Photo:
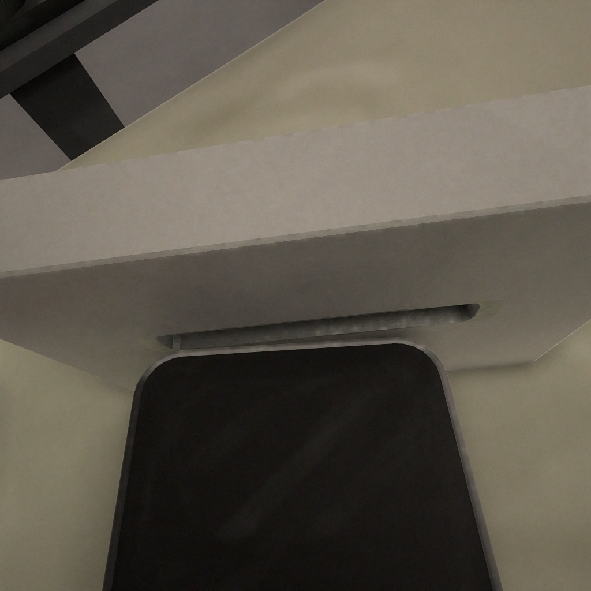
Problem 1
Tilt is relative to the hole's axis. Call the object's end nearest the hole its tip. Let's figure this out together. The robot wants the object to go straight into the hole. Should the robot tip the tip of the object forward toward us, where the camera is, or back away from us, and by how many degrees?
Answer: Forward toward us, 7 degrees.
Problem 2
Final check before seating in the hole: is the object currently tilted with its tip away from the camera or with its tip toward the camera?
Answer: It is tilted with its tip 7° away from the camera.
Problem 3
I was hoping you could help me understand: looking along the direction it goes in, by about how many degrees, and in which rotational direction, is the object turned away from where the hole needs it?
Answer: 7° clockwise
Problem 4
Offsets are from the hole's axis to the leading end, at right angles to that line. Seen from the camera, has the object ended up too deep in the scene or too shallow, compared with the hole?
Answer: Too deep
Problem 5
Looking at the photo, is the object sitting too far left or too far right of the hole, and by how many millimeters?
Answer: Too far left, 6 mm
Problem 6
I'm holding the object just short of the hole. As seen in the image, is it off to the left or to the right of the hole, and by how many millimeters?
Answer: To the left, 6 mm
